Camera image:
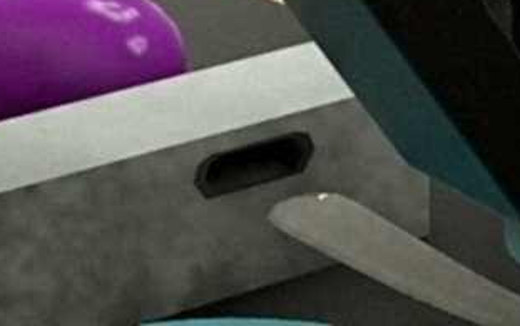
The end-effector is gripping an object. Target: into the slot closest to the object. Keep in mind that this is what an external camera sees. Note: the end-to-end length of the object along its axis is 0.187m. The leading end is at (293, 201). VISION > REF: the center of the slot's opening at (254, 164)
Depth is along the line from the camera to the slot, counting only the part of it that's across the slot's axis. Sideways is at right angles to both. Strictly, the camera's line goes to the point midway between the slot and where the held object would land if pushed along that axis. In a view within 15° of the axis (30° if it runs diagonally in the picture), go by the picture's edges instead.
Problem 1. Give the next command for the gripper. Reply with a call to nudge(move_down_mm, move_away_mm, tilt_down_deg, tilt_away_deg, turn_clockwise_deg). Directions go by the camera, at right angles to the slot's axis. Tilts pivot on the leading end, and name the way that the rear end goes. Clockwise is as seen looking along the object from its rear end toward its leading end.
nudge(-2.6, -1.9, -2, 0, 0)
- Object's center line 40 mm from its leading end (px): (446, 289)
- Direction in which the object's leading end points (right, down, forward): [-0.48, -0.26, 0.84]
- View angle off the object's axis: 41.4°
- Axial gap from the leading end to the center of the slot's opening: 10.6 mm
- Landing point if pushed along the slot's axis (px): (255, 182)
